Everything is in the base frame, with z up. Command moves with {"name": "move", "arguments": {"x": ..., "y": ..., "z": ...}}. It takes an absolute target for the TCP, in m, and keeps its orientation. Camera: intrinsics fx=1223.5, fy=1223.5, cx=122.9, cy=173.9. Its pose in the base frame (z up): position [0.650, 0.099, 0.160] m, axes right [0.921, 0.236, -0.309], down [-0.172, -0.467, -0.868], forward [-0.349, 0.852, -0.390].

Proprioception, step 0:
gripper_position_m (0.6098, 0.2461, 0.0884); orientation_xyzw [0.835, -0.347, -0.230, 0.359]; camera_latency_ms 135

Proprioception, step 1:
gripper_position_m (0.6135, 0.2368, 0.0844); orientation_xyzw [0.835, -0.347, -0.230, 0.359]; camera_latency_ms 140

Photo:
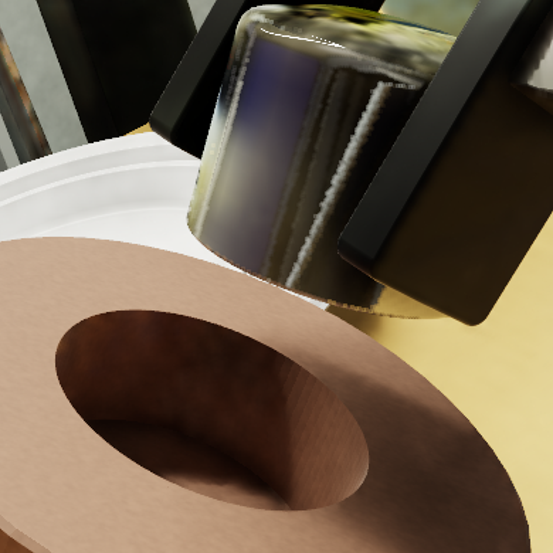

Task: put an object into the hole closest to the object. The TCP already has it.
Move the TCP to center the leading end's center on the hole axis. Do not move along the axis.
{"name": "move", "arguments": {"x": 0.6081, "y": 0.2275, "z": 0.0901}}

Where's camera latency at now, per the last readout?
140 ms

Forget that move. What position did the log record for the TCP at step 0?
(0.6098, 0.2461, 0.0884)
